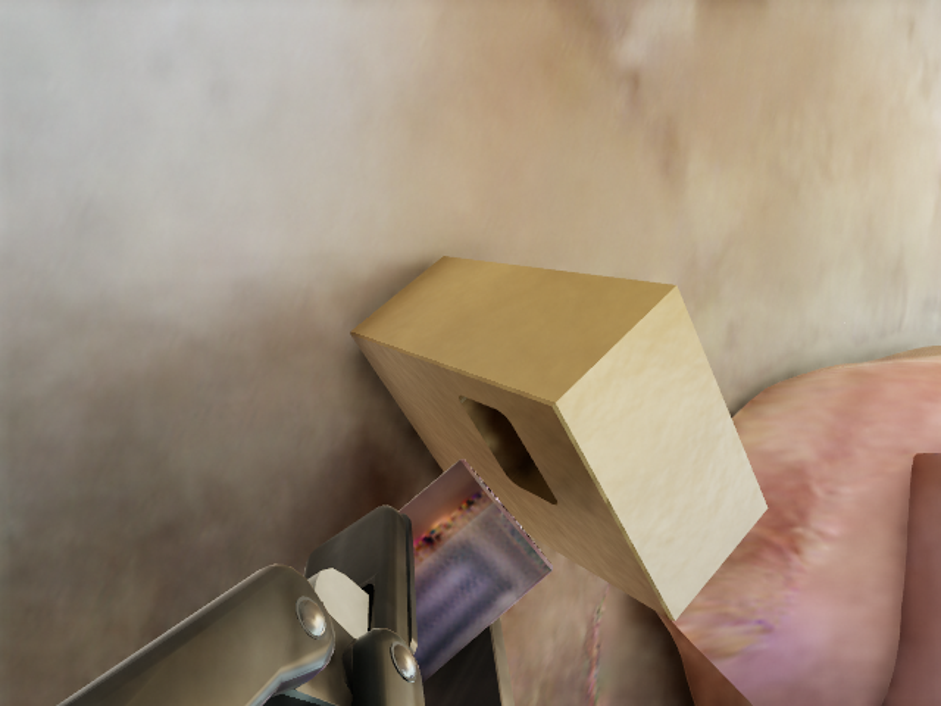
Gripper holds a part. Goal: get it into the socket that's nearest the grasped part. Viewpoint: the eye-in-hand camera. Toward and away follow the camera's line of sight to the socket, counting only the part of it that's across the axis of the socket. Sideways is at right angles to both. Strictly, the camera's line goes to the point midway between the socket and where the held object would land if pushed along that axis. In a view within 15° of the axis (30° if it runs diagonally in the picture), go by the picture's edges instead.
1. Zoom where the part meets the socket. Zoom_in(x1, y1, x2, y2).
zoom_in(310, 330, 680, 700)
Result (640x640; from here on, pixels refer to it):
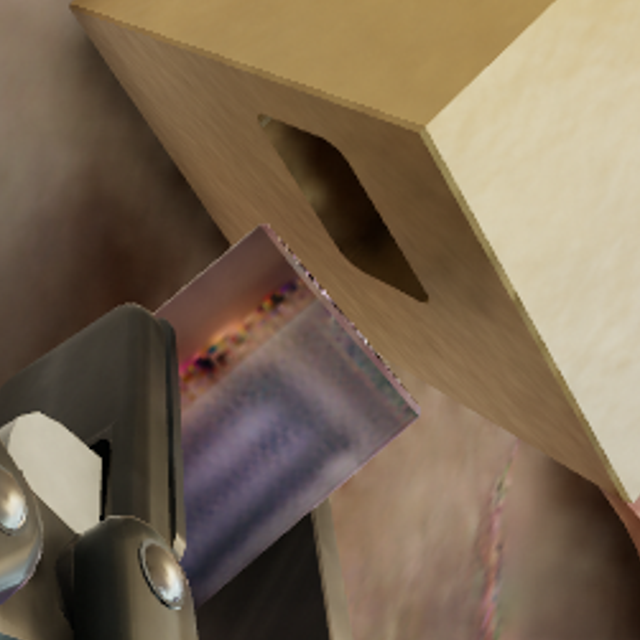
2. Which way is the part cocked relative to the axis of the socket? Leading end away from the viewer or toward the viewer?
Toward
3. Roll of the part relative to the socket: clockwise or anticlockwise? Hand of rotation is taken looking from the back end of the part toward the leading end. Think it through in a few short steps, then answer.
Across its leading end, its midline runs from (282, 243) to (401, 382)
Matched to the socket, that would run from (284, 246) to (398, 379)
So it's rolled about 3° anticlockwise
Answer: Anticlockwise
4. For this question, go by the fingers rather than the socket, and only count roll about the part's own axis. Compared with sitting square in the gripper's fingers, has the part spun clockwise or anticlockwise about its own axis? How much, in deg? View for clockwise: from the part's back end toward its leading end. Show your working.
Across its leading end, its midline runs from (282, 243) to (401, 382)
Square in the fingers, that would run from (279, 240) to (404, 386)
So it's rolled about 4° clockwise
Answer: Clockwise, 4 degrees
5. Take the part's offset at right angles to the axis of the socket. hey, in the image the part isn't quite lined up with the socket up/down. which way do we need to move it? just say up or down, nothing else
up
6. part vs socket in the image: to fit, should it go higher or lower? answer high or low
high
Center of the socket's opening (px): (342, 208)
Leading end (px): (343, 315)
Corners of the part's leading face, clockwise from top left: (258, 212), (373, 347), (431, 421), (309, 277)
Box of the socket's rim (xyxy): [249, 108, 436, 310]
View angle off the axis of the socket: 73 degrees
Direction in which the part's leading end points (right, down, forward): [0.77, -0.64, 0.08]
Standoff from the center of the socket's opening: 9.1 mm
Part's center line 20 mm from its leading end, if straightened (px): (219, 441)
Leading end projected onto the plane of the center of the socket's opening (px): (397, 262)
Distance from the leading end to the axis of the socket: 9.0 mm
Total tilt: 16 degrees
